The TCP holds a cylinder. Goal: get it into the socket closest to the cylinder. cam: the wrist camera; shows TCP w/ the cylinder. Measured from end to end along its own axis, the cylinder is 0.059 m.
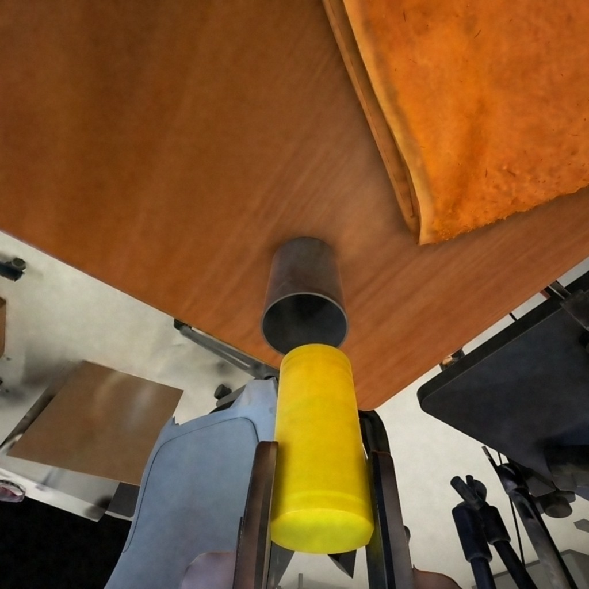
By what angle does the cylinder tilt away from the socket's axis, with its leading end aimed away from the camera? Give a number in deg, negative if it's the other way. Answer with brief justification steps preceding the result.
Leading end at [315, 369]
50 mm back along its center line: [319, 497]
If it were straight, that would be at [318, 497]
The difference has a component of 0.1 px towards the camera
At about 1.59 px/mm, that's 0.1 / 1.59 = 0.1 mm
Its tail end leans asin(0.1 / 50) = 0° that way
Answer: 0

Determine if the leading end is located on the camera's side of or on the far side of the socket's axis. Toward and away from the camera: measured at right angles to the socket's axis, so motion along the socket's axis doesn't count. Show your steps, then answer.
Leading end at [315, 369], socket at [304, 328]
Gap along the axis ≈ 28.3 mm
Pushed straight in, it lands at [314, 325]
Its miss has a component of 3.0 px towards the camera
Scale that way ≈ 1.55 px/mm
Offset = 3.0 / 1.55 = 1.9 mm
Answer: Camera's side

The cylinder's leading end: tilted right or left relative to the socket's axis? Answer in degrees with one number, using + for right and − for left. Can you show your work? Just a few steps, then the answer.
Leading end at [315, 369]
50 mm back along its center line: [319, 497]
If it were straight, that would be at [318, 497]
The difference has a component of 0.6 px right
At about 3.4 px/mm, that's 0.6 / 3.4 = 0.2 mm
Its tail end leans asin(0.2 / 50) = 0° that way
Answer: 0
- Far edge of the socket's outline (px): [304, 358]
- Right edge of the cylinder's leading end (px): [350, 369]
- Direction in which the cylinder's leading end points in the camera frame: [0.03, -0.57, 0.82]
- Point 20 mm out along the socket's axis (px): [304, 358]
